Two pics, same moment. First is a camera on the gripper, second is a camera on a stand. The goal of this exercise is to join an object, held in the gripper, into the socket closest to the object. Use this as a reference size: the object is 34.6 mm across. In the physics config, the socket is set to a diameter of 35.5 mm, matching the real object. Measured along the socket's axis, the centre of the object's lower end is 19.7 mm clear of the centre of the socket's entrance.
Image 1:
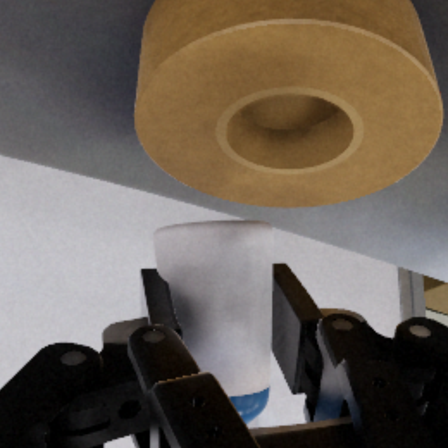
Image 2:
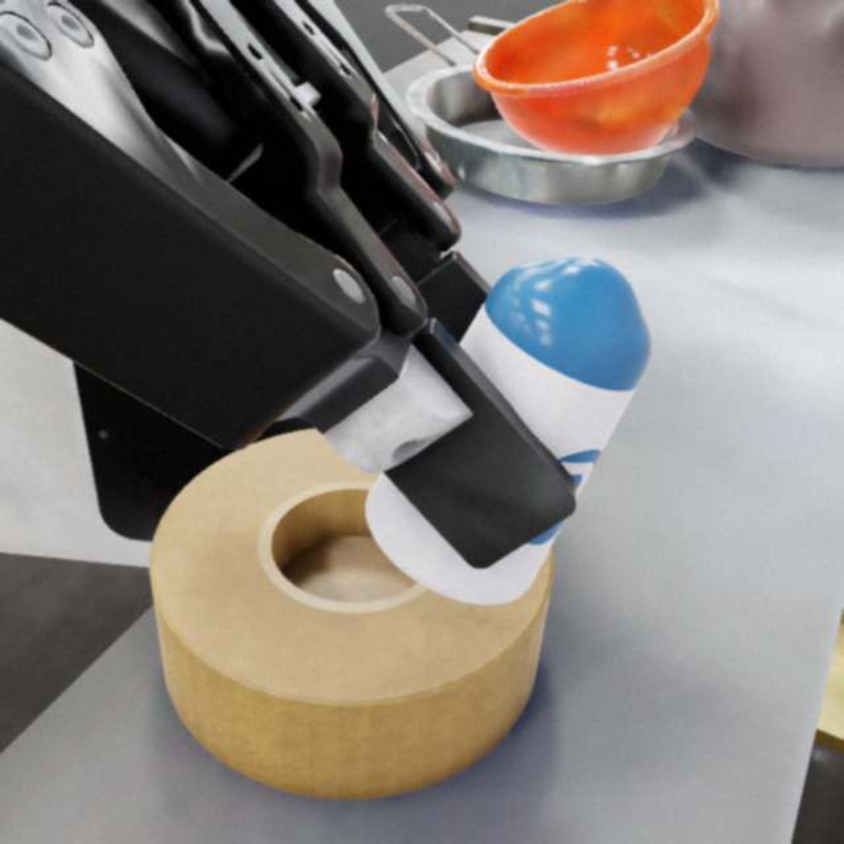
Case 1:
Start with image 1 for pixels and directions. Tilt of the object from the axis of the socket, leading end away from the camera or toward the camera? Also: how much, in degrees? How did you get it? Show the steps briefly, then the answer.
If it were straight, the object would be seen about 64° from end-on
It's seen about 85° from end-on
Its tail end leans 85 - 64 = 21° away from the camera, so its leading end points toward the camera
Answer: toward, 21 deg
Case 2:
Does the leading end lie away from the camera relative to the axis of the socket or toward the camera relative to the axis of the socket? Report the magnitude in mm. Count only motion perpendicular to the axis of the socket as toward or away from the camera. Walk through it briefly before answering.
Image 1: leading end at [212, 225], socket at [290, 135]
Image 2: leading end at [446, 543], socket at [354, 542]
Let g be the gap along the axis, d the offset away from image 1's camera, and s the offset to the right in image 1
s ≈ -21.9 mm
In image 1 it looks 24.6 mm out along the axis: 0.82 g + 0.57 d + 0.05 s = 24.6
In image 2 it looks 17.2 mm across the axis (right is positive): 1.0 d - 0.03 s = 17.2
Solving: g = 19.8 mm, d = 16.5 mm
Answer: away, 16.5 mm
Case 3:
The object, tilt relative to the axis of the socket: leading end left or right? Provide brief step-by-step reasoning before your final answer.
Leading end at [212, 225]
30 mm back along its center line: [217, 331]
If it were straight, that would be at [206, 327]
The difference has a component of 9.0 px right
At about 3.6 px/mm, that's 9.0 / 3.6 = 2.5 mm
Its tail end leans asin(2.5 / 30) = 5° that way, so its leading end points left
Answer: left
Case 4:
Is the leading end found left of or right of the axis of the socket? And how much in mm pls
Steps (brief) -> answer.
Leading end at [212, 225], socket at [290, 135]
Gap along the axis ≈ 19.7 mm
Pushed straight in, it lands at [214, 166]
Its miss has a component of 76.0 px left
Scale that way ≈ 3.47 px/mm
Offset = 76.0 / 3.47 = 21.9 mm
Answer: left, 21.9 mm
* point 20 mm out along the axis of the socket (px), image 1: [293, 199]
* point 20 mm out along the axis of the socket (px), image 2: [355, 469]
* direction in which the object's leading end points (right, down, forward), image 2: [-0.41, 0.79, 0.45]
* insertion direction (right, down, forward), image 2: [-0.05, 0.81, 0.59]
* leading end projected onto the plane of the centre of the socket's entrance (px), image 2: [439, 616]
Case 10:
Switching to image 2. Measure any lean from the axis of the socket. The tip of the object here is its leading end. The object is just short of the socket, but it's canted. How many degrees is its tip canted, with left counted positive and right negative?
+21°
